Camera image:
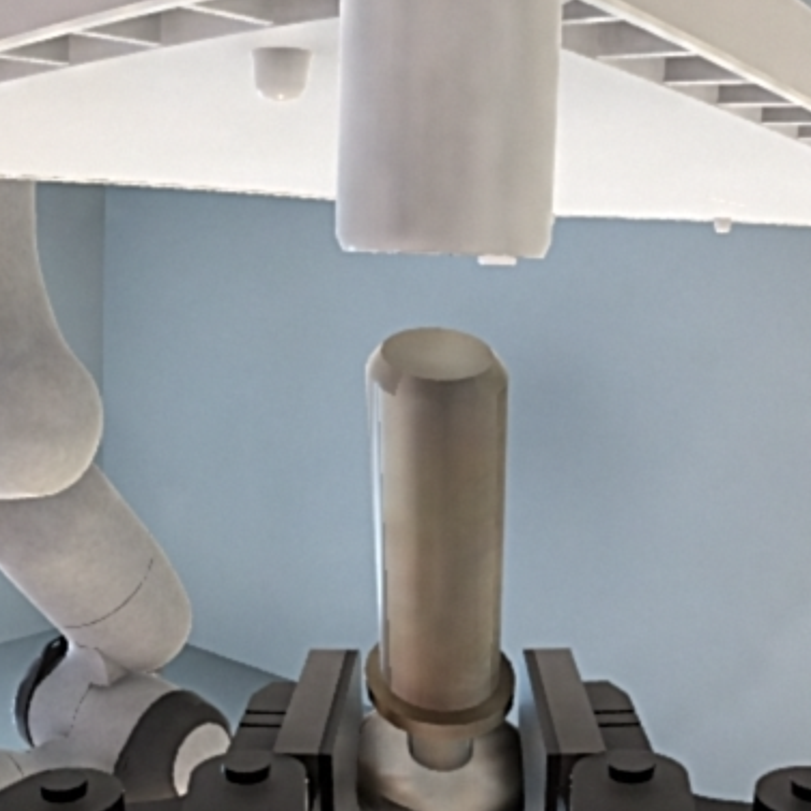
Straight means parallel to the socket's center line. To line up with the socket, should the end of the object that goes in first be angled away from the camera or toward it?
away

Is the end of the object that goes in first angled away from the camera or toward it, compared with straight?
toward
